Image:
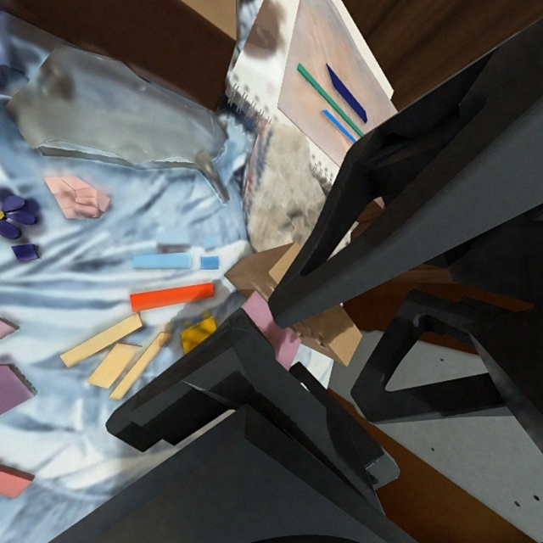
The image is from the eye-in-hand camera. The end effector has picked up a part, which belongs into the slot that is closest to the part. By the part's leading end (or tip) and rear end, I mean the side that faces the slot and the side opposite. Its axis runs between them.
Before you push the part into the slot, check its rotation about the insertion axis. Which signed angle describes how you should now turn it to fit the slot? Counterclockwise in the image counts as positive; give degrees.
-5°
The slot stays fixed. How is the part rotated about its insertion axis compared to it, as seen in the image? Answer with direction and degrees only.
counterclockwise 5 degrees
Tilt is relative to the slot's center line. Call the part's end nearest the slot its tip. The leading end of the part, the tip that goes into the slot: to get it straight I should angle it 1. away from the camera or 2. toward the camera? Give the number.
2
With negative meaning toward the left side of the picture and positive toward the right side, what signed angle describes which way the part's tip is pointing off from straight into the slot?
-6°
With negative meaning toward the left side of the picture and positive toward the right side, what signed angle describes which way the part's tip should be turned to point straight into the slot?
+6°
